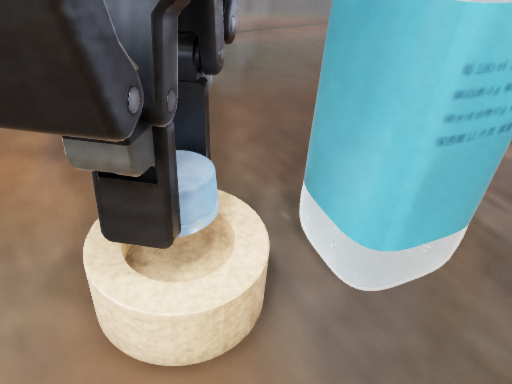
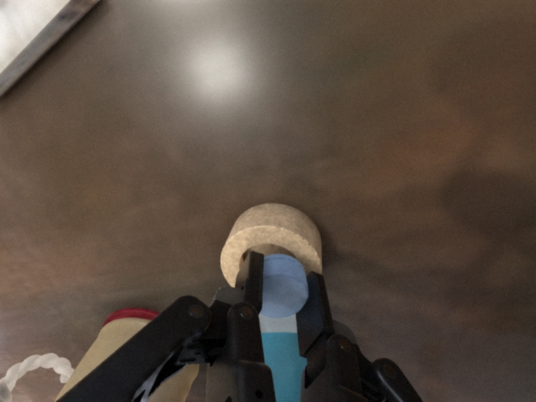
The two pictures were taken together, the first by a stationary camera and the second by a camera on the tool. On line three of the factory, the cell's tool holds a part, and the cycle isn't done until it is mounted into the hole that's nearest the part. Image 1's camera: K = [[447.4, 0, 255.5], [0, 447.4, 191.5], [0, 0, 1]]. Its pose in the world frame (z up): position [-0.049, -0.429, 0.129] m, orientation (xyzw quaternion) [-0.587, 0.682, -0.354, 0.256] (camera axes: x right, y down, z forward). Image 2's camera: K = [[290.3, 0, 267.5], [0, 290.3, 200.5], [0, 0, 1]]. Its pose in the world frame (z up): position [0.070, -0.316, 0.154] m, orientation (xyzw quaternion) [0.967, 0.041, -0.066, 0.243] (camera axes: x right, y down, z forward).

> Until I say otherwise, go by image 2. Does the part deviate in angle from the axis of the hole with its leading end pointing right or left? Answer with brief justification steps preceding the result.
Leading end at (277, 276)
10 mm back along its center line: (278, 289)
If it were straight, that would be at (274, 289)
The difference has a component of 3.1 px right
At about 1.94 px/mm, that's 3.1 / 1.94 = 1.6 mm
Its tail end leans asin(1.6 / 10) = 9° that way, so its leading end points left
So: left
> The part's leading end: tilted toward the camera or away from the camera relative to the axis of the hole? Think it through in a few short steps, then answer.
Leading end at (277, 276)
10 mm back along its center line: (278, 289)
If it were straight, that would be at (274, 289)
The difference has a component of 0.9 px toward the camera
At about 1.42 px/mm, that's 0.9 / 1.42 = 0.6 mm
Its tail end leans asin(0.6 / 10) = 3° that way, so its leading end points away from the camera
So: away
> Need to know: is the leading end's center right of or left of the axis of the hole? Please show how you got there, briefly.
Leading end at (277, 276), hole at (269, 269)
Gap along the axis ≈ 7.2 mm
Pushed straight in, it lands at (278, 267)
Its miss has a component of 8.4 px right
Scale that way ≈ 1.75 px/mm
Offset = 8.4 / 1.75 = 4.8 mm
So: right
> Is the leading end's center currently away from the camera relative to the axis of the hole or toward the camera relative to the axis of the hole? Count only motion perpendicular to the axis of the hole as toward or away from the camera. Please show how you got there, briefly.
Image 2: leading end at (277, 276), hole at (269, 269)
Image 1: leading end at (170, 212), hole at (178, 238)
Let g be the gap along the axis, d the offset away from image 2's camera, and s the offset to the right in image 2
s ≈ 4.8 mm
In image 2 it looks 2.8 mm out along the axis: 0.67 g + 0.74 d - 0.02 s = 2.8
In image 1 it looks -2.2 mm across the axis (right is positive): 1.0 d + 0.08 s = -2.2
Solving: g = 7.2 mm, d = -2.6 mm
So: toward
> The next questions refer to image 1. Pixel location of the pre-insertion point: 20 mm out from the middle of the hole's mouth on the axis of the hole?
(176, 190)
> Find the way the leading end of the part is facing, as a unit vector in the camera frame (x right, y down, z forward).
[0.01, 0.87, 0.49]
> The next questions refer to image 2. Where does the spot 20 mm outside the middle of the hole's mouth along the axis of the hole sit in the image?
(264, 295)
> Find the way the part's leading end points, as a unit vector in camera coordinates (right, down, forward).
[-0.02, -0.43, 0.90]
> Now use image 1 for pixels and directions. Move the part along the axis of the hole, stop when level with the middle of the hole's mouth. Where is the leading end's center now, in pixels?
(171, 228)
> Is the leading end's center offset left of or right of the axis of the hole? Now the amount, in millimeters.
2.1 mm left
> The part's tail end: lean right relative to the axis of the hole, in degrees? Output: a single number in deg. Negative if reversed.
-3
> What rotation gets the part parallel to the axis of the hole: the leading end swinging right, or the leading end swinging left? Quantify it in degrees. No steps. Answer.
3 deg left
